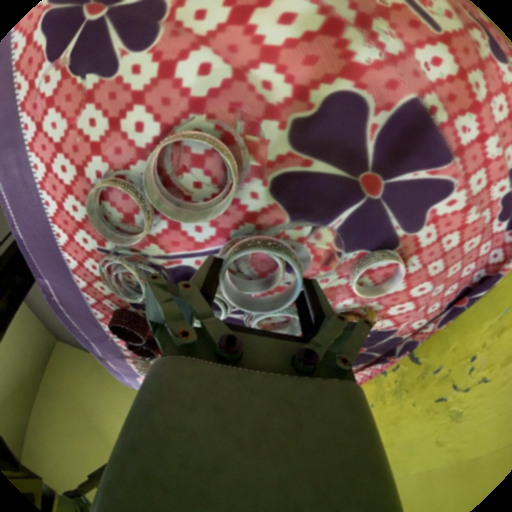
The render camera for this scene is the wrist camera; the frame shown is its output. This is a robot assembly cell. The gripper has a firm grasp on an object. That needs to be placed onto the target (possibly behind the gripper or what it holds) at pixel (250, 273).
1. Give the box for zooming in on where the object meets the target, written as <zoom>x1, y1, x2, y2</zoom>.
<zoom>180, 140, 360, 320</zoom>
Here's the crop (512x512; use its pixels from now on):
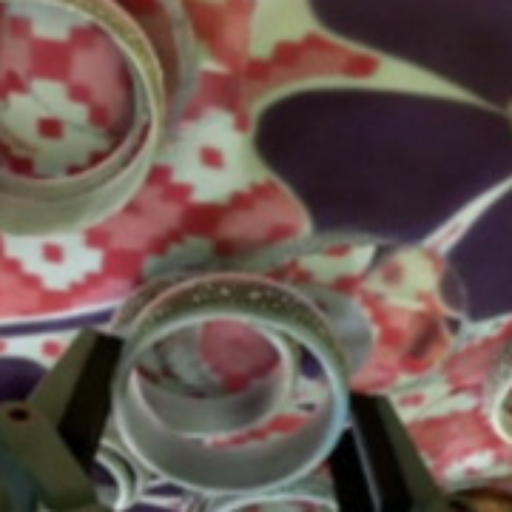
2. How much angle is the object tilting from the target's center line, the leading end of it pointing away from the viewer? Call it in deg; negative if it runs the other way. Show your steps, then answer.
Leading end at [231, 372]
10 mm back along its center line: [230, 392]
If it were straight, that would be at [230, 398]
The difference has a component of 4.9 px toward the viewer
At about 2.38 px/mm, that's 4.9 / 2.38 = 2.1 mm
Its back end leans asin(2.1 / 10) = 12° that way, so its leading end points away from the viewer
Final answer: 12
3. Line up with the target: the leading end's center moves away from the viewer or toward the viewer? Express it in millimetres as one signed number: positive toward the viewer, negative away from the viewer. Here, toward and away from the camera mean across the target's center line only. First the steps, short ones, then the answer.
Leading end at [231, 372], target at [199, 379]
Gap along the axis ≈ 14.2 mm
Pushed straight on, it lands at [231, 338]
Its miss has a component of 42.3 px toward the viewer
Scale that way ≈ 2.22 px/mm
Offset = 42.3 / 2.22 = 19.1 mm
Final answer: -19.1
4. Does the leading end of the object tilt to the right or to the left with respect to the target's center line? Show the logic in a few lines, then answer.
Leading end at [231, 372]
10 mm back along its center line: [230, 392]
If it were straight, that would be at [230, 398]
The difference has a component of 1.1 px to the left
At about 3.58 px/mm, that's 1.1 / 3.58 = 0.3 mm
Its back end leans asin(0.3 / 10) = 2° that way, so its leading end points to the right
Final answer: Right
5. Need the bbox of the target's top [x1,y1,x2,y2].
[101, 304, 297, 440]
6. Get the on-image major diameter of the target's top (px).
196 px
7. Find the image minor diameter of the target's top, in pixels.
135 px
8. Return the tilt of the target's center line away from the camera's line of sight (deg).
47°
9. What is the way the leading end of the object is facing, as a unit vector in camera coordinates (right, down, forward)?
[0.05, -0.51, 0.86]
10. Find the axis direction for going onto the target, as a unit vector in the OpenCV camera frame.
[0.03, -0.68, 0.74]
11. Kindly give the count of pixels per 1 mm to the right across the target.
3.1
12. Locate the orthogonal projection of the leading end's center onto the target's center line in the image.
[197, 413]
